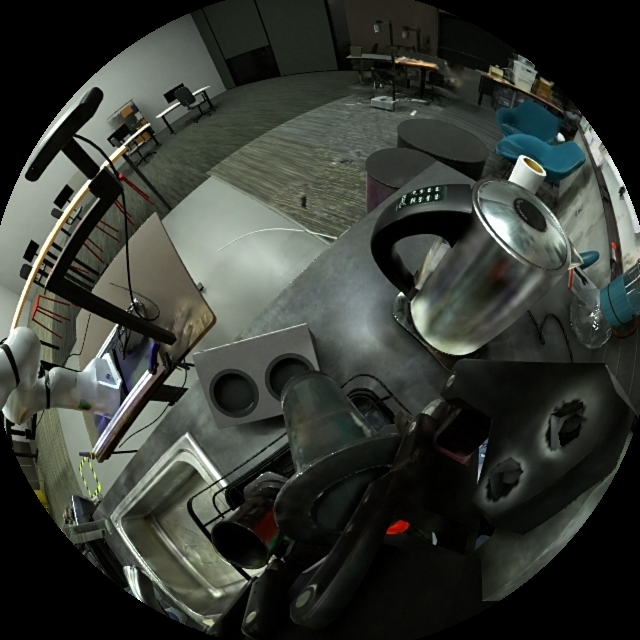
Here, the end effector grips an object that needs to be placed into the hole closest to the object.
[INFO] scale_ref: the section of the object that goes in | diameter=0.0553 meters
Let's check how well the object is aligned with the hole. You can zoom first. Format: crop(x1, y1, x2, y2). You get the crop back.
crop(200, 330, 450, 580)
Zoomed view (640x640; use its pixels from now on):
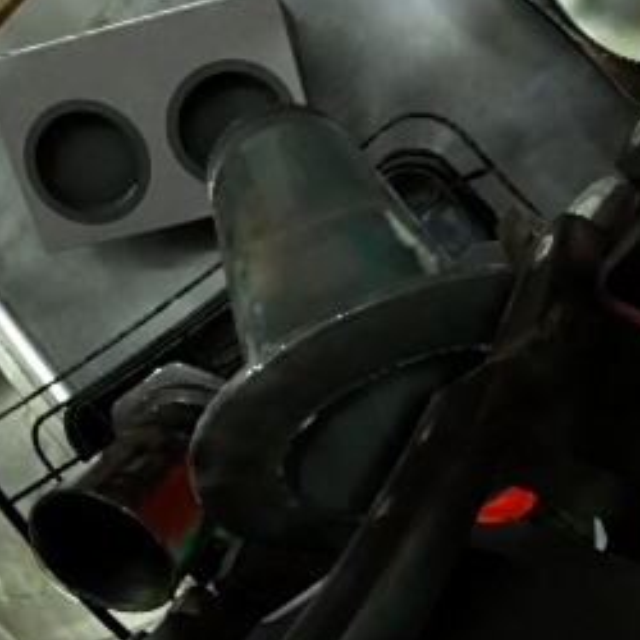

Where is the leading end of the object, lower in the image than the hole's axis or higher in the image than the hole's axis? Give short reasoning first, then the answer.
Leading end at [283, 175], hole at [232, 126]
Gap along the axis ≈ 89.1 mm
Pushed straight in, it lands at [259, 115]
Its miss has a component of 9.7 px up in the image
Scale that way ≈ 1.93 px/mm
Offset = 9.7 / 1.93 = 5.0 mm
Final answer: higher

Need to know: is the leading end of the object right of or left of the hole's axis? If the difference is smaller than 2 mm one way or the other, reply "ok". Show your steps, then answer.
Leading end at [283, 175], hole at [232, 126]
Gap along the axis ≈ 89.1 mm
Pushed straight in, it lands at [259, 115]
Its miss has a component of 27.0 px right
Scale that way ≈ 2.01 px/mm
Offset = 27.0 / 2.01 = 13.4 mm
Final answer: right

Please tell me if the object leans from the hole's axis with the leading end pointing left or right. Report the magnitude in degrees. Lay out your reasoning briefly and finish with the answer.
Leading end at [283, 175]
50 mm back along its center line: [319, 250]
If it were straight, that would be at [308, 234]
The difference has a component of 10.8 px right
At about 3.6 px/mm, that's 10.8 / 3.6 = 3.0 mm
Its rear end leans asin(3.0 / 50) = 3° that way, so its leading end points left
Final answer: left, 3°

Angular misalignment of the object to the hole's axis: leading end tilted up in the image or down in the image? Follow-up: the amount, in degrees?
up, 7°
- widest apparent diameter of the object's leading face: 153 px
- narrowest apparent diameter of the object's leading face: 135 px
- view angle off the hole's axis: 15°
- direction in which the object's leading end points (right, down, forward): [-0.23, -0.12, 0.97]
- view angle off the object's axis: 28°
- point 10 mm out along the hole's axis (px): [233, 131]
